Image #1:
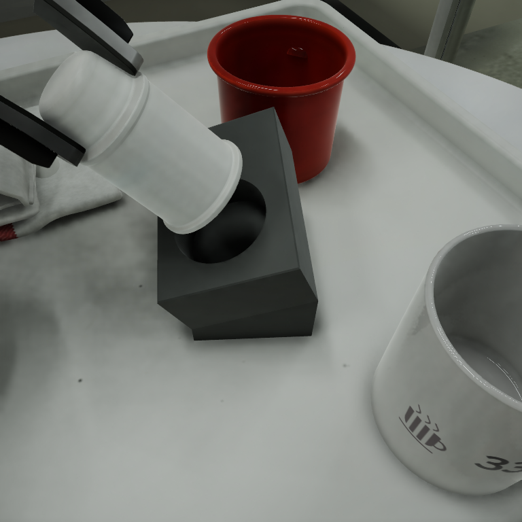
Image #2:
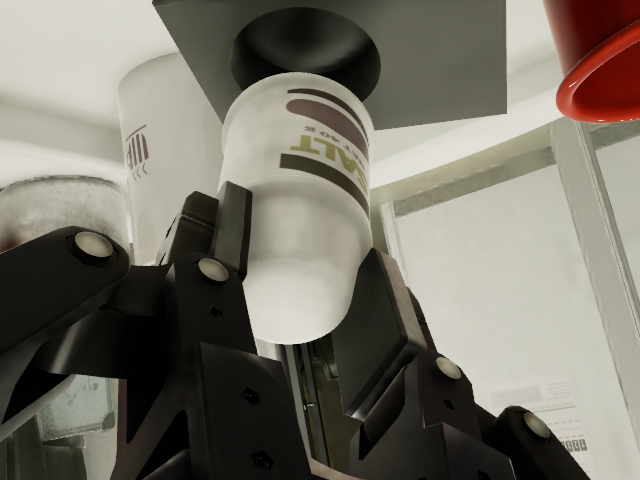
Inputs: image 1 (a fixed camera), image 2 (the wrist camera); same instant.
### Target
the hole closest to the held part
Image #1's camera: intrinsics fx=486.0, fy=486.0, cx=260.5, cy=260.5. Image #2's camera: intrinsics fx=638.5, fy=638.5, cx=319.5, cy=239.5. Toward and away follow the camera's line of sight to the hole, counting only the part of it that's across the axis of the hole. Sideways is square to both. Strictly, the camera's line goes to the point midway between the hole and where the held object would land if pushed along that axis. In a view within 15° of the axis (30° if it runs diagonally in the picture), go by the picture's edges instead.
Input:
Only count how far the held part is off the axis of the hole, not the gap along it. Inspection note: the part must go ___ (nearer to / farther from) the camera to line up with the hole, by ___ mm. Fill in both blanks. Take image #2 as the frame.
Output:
Nearer to, 3.7 mm

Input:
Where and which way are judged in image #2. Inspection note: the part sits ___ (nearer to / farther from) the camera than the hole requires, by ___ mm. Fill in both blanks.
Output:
Farther from, 3.7 mm

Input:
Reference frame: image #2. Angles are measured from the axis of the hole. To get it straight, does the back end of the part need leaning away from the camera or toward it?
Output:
Away from the camera

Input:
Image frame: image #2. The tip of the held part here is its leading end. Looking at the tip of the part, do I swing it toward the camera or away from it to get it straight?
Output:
Toward

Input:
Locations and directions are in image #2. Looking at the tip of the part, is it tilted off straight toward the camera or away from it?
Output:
Away
